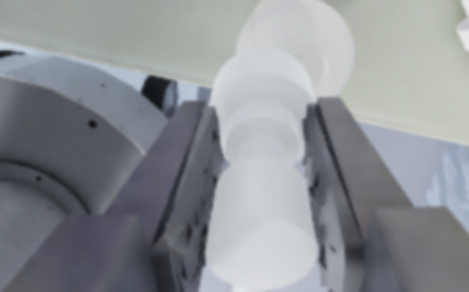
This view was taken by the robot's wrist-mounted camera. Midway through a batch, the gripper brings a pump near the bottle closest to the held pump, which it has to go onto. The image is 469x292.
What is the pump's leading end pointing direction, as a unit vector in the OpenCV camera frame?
[0.01, -0.59, 0.81]
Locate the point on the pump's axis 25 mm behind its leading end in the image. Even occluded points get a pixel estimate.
(261, 154)
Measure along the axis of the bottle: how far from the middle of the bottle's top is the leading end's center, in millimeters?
Hard to tell from nearly end-on: roughly 33 to 47 mm. A side view would help.
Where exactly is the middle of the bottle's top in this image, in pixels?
(297, 66)
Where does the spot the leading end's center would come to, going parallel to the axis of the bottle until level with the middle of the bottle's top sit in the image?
(264, 63)
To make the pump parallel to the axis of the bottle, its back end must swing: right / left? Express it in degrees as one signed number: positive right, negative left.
0
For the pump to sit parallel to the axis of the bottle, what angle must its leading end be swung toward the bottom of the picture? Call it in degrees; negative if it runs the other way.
12
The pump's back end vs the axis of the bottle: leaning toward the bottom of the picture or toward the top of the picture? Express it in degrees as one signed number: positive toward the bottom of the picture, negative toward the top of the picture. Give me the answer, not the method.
12
